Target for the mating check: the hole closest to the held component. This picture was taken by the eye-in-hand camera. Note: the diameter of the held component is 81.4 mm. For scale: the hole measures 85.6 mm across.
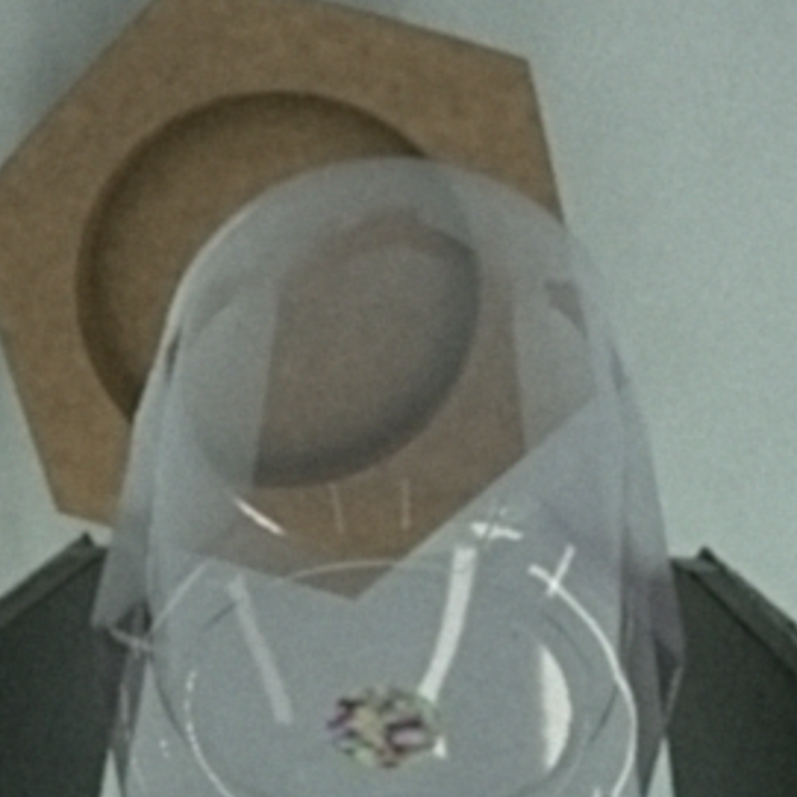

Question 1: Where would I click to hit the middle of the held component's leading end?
[394, 378]
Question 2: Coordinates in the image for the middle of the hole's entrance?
[272, 294]
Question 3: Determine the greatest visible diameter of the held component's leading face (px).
455
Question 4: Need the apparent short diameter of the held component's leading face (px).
407
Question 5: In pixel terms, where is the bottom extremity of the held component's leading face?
[391, 564]
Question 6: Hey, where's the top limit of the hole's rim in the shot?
[269, 88]
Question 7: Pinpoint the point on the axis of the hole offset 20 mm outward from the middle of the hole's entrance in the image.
[256, 310]
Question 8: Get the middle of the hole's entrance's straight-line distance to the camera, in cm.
22.7 cm
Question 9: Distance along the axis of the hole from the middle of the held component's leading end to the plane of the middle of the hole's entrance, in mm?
Unclear when looking along the axis: probably 17 to 40 mm. A look from the side would settle it.
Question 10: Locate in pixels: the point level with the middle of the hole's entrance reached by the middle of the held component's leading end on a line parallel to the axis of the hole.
[400, 340]
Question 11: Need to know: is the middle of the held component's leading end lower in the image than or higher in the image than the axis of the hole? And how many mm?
9 mm lower
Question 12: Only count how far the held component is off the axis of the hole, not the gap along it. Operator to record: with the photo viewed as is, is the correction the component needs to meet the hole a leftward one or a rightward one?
Leftward
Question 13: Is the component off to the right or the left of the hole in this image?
The right
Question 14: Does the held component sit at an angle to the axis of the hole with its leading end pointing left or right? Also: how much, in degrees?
1° left
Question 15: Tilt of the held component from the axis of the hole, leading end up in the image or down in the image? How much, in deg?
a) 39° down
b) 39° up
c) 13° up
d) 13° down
c
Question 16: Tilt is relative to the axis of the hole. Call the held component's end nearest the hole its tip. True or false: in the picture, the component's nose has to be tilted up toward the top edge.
False
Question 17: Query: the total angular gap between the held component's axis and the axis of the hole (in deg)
13
